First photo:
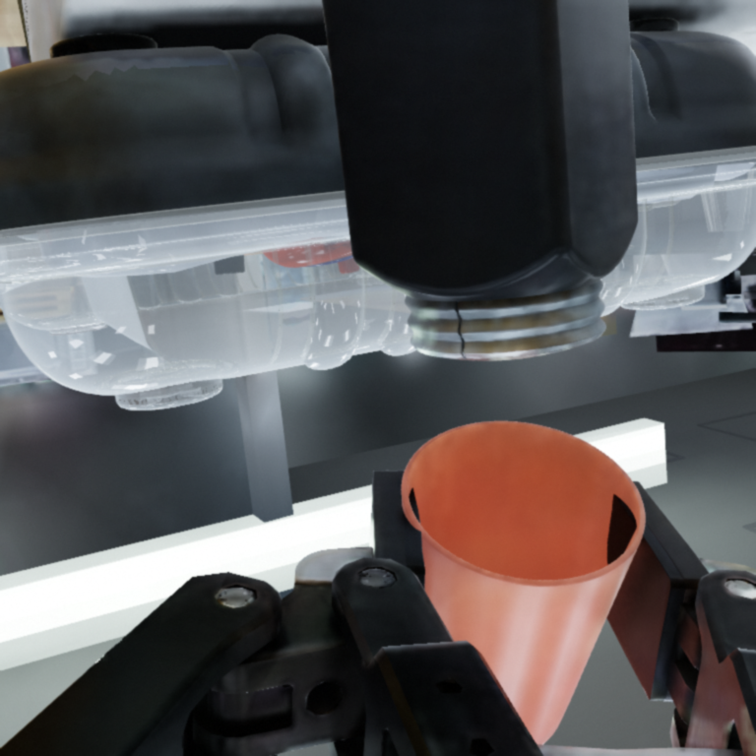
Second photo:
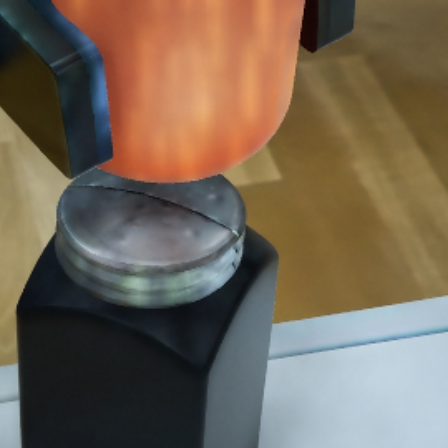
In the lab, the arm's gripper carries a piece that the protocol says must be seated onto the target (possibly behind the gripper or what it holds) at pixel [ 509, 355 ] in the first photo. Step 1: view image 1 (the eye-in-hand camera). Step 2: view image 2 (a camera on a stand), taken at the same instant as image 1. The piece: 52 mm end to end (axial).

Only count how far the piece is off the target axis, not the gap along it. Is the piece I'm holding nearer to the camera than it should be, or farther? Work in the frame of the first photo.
It's farther than it should be.
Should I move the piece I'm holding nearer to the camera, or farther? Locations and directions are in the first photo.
I should move it nearer.
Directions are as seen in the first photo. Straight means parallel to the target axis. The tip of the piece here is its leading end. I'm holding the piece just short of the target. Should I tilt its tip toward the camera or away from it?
Away from the camera.
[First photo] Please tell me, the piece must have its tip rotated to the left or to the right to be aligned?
To the left.
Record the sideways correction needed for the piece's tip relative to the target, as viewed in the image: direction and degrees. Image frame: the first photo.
Left, 11.1°
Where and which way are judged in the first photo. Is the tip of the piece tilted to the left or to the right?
The tip is tilted to the right.
